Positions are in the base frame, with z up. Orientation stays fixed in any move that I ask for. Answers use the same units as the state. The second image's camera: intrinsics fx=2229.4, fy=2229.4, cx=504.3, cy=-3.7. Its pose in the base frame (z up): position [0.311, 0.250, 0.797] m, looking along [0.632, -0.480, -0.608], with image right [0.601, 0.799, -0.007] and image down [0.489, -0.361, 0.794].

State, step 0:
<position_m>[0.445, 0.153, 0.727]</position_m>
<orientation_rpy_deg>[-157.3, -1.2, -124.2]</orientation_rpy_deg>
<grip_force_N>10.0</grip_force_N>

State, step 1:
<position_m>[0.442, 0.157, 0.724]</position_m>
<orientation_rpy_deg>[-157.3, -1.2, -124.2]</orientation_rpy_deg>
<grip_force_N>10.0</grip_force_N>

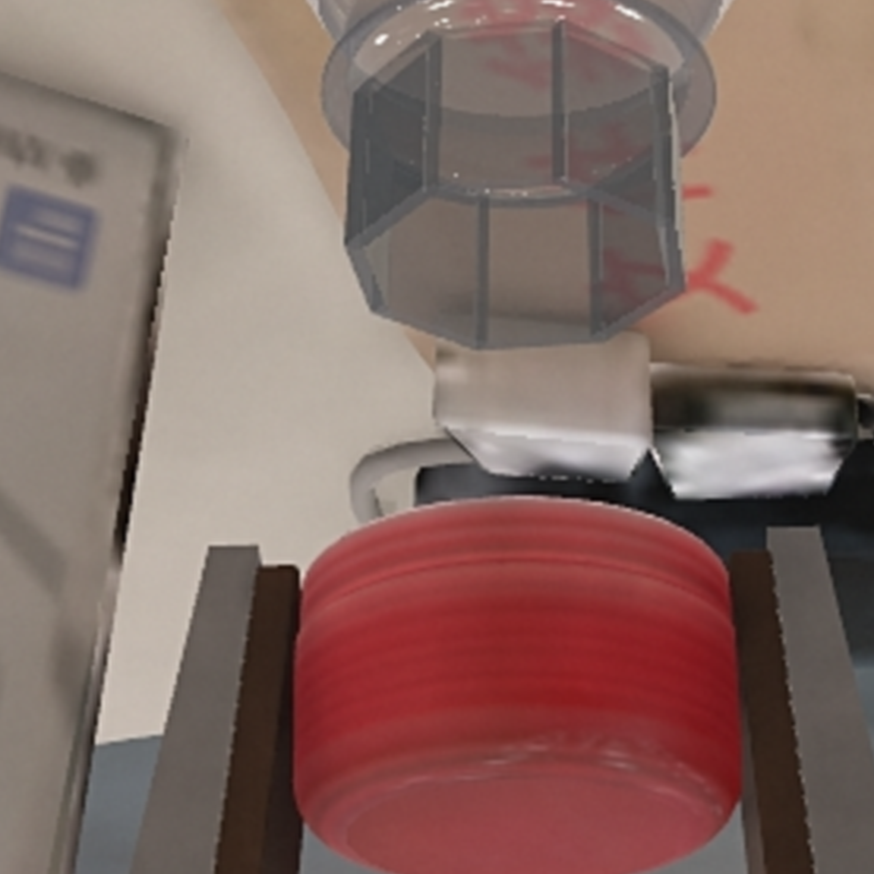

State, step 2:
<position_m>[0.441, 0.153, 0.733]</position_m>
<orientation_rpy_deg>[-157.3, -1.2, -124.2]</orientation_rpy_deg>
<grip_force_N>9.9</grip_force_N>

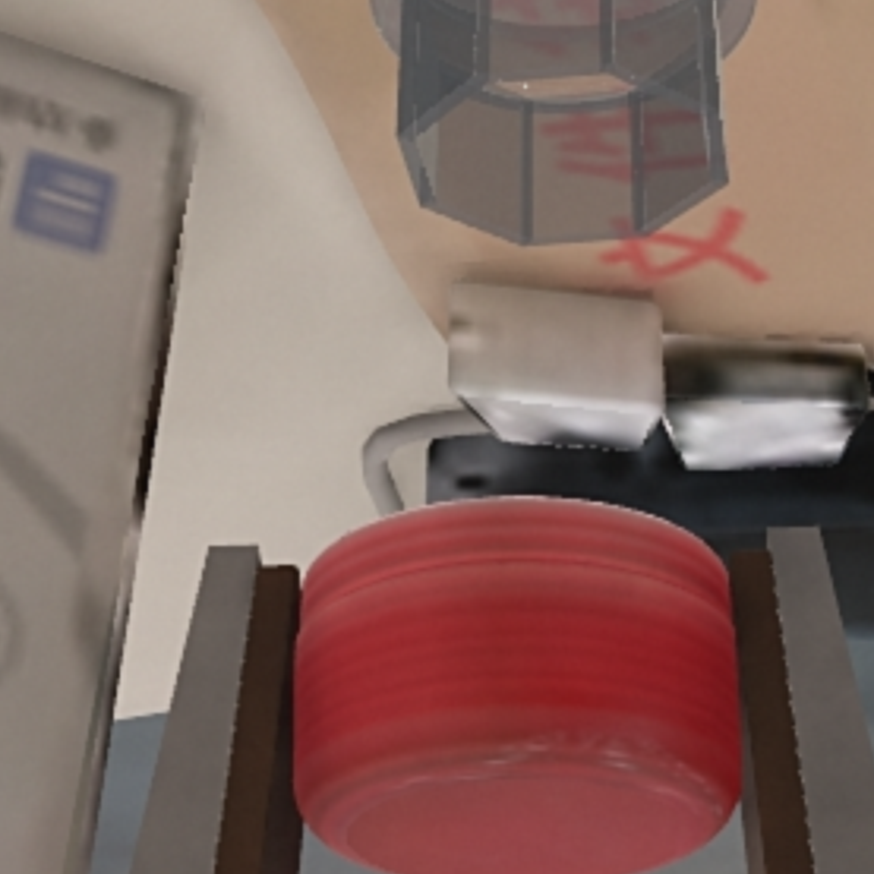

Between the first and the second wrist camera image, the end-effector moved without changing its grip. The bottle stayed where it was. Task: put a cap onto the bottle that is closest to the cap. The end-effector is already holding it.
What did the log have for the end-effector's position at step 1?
[0.442, 0.157, 0.724]
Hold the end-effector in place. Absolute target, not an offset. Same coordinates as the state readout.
[0.441, 0.153, 0.733]
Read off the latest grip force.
9.9 N
